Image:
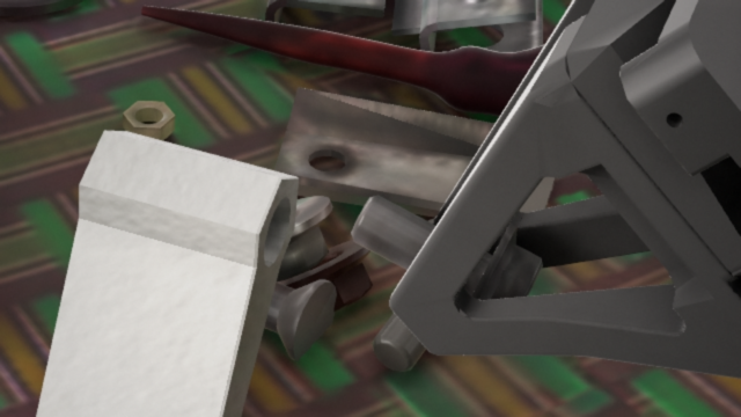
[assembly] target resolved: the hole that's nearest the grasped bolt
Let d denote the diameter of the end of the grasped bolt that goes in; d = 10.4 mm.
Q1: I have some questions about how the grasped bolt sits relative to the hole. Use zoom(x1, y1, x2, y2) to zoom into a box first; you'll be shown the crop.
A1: zoom(210, 50, 570, 410)
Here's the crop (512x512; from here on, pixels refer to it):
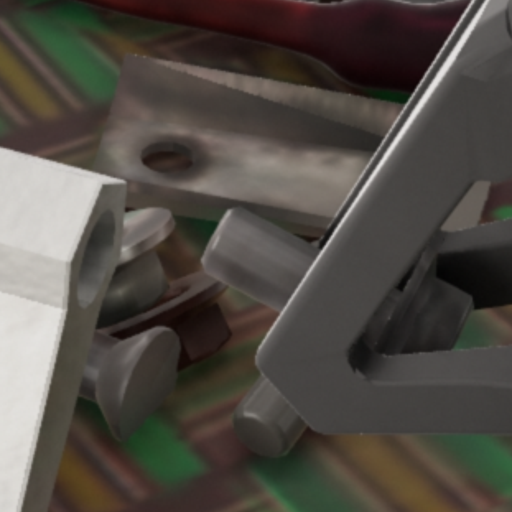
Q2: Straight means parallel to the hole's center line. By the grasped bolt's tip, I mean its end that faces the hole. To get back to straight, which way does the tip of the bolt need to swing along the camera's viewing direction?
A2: Away from the camera
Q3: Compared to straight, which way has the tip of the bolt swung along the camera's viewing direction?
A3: Toward the camera
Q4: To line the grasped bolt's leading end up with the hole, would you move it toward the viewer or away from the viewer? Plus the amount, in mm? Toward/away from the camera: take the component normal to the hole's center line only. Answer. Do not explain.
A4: Toward, 1.4 mm
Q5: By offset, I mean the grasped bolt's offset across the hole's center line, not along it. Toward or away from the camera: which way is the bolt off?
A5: Away from the camera
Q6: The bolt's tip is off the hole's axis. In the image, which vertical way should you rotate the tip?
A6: Down
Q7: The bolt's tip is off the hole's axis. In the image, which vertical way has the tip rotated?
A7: Up
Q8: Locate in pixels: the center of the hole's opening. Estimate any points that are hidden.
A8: (96, 258)
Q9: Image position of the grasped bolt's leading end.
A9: (214, 235)
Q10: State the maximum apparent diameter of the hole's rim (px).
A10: 104 px
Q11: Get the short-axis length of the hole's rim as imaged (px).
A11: 27 px
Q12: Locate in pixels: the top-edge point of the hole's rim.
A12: (110, 208)
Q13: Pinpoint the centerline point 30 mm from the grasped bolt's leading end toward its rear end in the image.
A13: (407, 337)
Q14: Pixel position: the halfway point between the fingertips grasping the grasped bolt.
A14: (317, 336)
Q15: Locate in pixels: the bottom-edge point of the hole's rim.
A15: (82, 308)
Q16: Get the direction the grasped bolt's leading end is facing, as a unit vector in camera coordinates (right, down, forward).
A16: [-0.88, -0.47, 0.07]
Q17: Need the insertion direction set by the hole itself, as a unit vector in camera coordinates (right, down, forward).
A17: [-0.94, -0.25, 0.22]
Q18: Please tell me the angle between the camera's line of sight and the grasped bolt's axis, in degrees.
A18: 86°
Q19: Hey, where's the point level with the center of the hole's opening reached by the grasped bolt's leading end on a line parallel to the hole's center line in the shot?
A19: (113, 208)
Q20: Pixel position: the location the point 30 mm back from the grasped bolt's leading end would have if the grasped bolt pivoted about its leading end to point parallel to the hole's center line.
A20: (423, 292)
